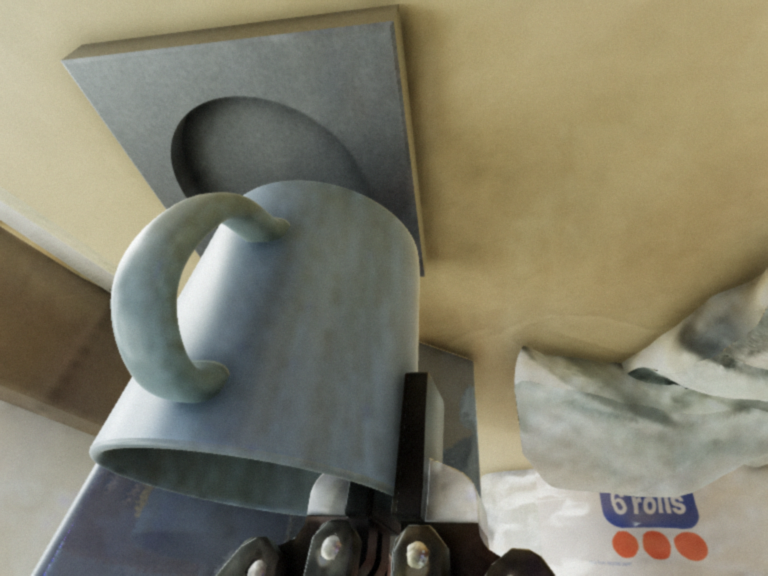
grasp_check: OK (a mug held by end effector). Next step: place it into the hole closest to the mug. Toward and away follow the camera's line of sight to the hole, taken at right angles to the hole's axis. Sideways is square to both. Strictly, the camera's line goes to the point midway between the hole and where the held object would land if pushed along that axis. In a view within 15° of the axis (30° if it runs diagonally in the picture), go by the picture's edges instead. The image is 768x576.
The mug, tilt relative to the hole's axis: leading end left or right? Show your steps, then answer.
Leading end at (322, 254)
50 mm back along its center line: (293, 367)
If it were straight, that would be at (289, 364)
The difference has a component of 5.3 px right
At about 3.0 px/mm, that's 5.3 / 3.0 = 1.8 mm
Its tail end leans asin(1.8 / 50) = 2° that way, so its leading end points left
=> left
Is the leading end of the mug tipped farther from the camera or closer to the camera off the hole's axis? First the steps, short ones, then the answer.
If it were straight, the mug would be seen about 50° from end-on
It's seen about 52° from end-on
Its tail end leans 52 - 50 = 2° farther from the camera, so its leading end points closer to the camera
=> closer
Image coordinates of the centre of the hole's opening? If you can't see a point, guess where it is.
(271, 191)
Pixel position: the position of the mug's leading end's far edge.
(299, 300)
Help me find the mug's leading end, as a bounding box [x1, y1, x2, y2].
[226, 178, 419, 307]
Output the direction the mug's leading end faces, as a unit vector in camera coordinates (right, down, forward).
[0.12, -0.81, 0.58]
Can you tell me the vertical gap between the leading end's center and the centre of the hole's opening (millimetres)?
26.1 mm
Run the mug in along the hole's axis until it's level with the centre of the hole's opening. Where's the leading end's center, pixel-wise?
(336, 211)
